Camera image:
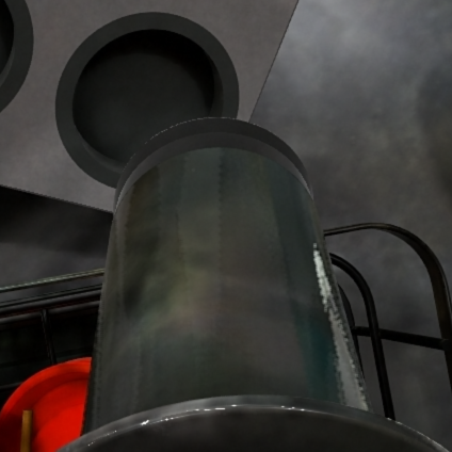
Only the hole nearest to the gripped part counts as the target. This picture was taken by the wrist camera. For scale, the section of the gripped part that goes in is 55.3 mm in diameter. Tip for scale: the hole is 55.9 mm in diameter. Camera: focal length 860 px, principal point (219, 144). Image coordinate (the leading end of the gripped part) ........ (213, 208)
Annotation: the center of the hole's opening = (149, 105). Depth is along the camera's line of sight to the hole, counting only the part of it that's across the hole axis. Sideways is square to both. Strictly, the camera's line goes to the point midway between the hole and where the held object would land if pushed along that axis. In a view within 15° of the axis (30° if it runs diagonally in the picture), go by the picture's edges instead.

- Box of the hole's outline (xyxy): [72, 29, 223, 177]
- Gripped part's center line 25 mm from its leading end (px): (217, 258)
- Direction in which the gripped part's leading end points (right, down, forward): [-0.04, -0.43, 0.90]
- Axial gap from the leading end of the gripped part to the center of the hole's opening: 84 mm
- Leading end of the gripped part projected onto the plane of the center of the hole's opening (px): (156, 111)
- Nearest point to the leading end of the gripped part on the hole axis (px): (205, 201)
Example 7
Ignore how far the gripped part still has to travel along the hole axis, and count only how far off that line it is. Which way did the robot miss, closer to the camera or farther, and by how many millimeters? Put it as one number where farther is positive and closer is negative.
+3 mm
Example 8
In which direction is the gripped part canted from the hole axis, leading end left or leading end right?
Right
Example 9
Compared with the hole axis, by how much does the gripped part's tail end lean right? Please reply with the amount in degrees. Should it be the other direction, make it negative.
-13
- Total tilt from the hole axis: 13°
